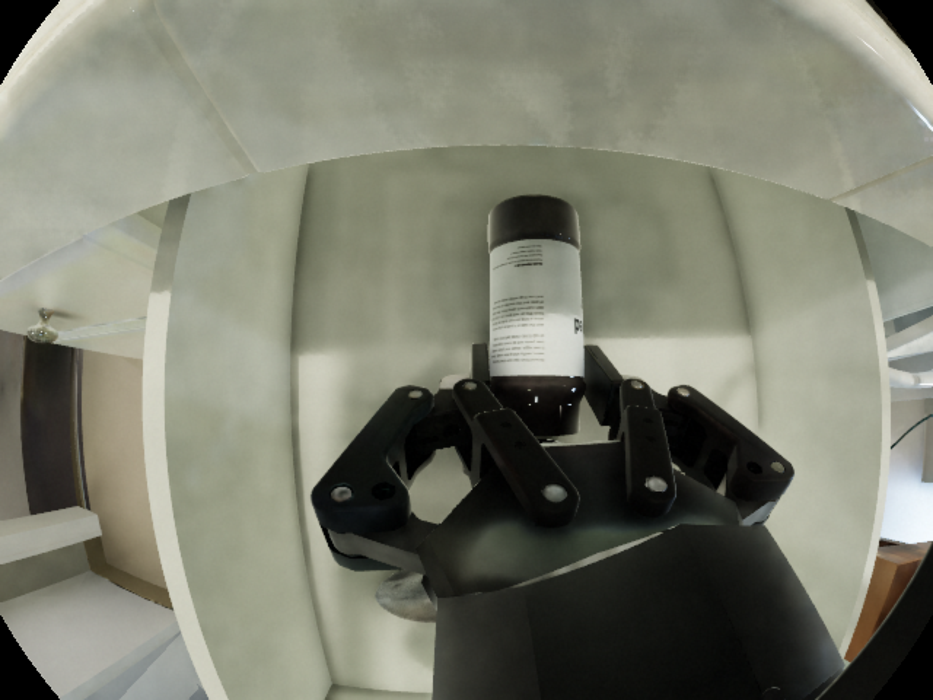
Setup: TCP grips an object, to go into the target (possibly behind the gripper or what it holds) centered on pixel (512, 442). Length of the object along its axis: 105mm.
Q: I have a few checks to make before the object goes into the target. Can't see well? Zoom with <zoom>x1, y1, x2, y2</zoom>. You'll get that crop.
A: <zoom>390, 120, 780, 510</zoom>
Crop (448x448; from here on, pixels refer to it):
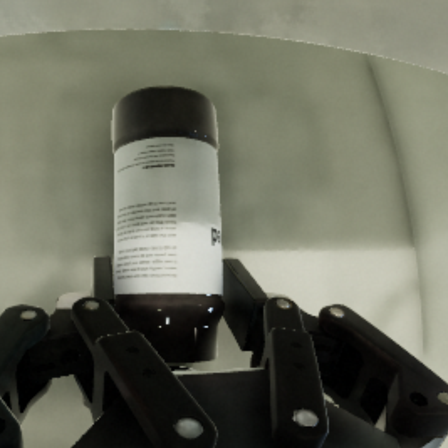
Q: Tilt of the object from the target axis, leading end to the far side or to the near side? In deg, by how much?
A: Far side, 1°
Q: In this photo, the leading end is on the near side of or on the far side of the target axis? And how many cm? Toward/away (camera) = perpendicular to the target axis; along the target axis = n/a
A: Unclear from this view: somewhere between 1.60 cm to the near side and 0.70 cm to the far side. A closer look or another angle would help.
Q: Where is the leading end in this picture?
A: (167, 357)
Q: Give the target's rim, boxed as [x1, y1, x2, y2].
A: [88, 365, 191, 376]
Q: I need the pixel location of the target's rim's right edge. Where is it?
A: (192, 369)
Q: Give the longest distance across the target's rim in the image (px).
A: 103 px
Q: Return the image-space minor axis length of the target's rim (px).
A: 12 px
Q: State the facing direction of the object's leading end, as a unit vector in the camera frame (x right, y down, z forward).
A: [-0.02, 0.99, -0.12]
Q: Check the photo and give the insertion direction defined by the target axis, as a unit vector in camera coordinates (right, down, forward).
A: [-0.01, 0.99, -0.14]
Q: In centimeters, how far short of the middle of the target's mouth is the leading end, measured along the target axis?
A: 0.48 cm
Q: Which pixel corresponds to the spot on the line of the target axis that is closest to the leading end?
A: (140, 358)
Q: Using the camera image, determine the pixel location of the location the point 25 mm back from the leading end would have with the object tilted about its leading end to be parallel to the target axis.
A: (167, 294)
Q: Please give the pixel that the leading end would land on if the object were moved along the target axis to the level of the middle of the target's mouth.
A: (167, 369)
